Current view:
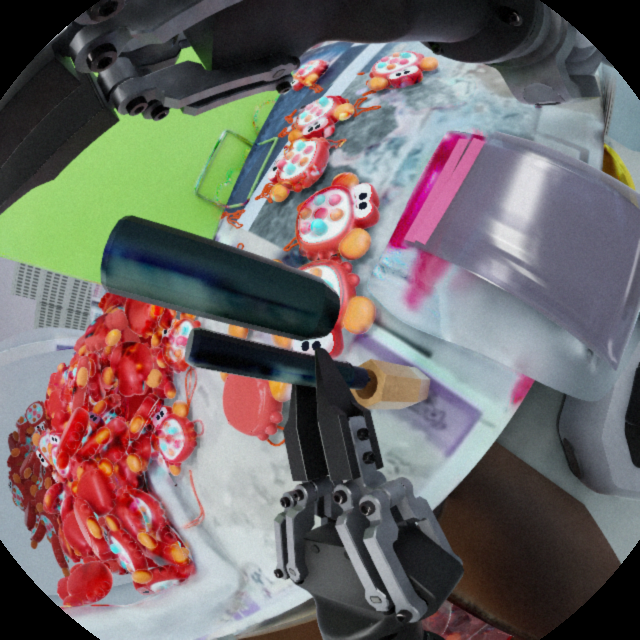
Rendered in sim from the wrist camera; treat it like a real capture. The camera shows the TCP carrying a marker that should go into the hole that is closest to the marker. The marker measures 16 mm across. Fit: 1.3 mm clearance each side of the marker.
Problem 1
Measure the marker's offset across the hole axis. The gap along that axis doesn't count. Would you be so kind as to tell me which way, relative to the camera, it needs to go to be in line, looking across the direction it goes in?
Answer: Away from the camera
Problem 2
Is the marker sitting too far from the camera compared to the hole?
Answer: No
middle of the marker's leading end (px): (369, 379)
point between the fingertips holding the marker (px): (309, 351)
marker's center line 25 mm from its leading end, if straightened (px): (338, 375)
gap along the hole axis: 2 mm
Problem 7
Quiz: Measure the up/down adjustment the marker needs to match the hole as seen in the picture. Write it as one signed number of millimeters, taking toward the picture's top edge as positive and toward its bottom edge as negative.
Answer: -3 mm
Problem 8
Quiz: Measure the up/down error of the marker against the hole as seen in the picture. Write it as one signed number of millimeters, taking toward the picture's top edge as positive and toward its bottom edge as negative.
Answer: +3 mm
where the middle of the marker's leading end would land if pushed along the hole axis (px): (372, 380)
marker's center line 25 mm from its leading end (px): (338, 375)
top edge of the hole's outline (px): (367, 368)
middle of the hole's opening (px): (365, 384)
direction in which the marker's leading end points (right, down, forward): [0.77, 0.25, 0.59]
